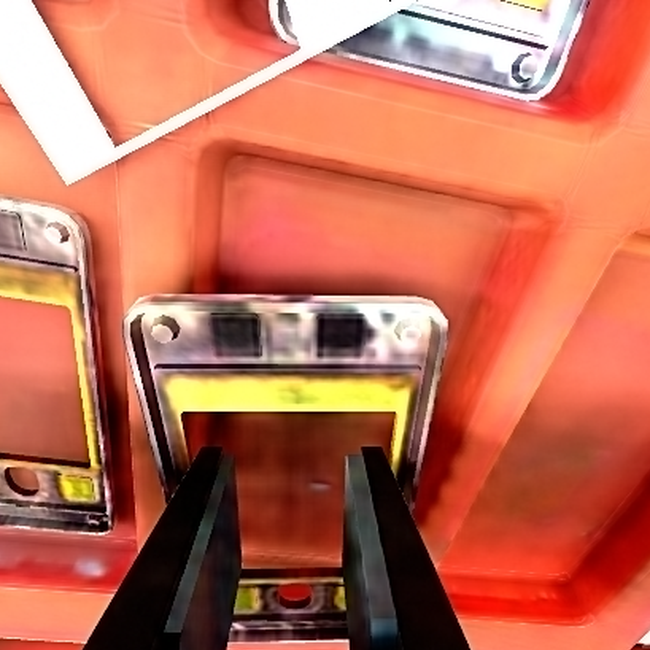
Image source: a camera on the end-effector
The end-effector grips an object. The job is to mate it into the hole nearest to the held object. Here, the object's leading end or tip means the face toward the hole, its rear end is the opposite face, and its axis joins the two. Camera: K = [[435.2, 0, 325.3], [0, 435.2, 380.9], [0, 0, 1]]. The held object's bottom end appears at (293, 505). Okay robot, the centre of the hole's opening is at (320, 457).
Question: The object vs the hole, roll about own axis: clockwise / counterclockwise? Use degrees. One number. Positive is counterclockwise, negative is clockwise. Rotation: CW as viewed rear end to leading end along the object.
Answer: 9.1
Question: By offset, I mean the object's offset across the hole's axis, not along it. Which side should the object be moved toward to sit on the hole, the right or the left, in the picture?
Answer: right
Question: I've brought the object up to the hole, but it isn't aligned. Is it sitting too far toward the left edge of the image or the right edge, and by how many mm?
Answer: The left edge, 6.1 mm
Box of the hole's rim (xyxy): [182, 130, 567, 610]
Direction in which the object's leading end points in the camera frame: [-0.03, -0.55, 0.84]
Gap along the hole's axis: 14.7 mm
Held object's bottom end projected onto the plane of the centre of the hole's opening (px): (295, 457)
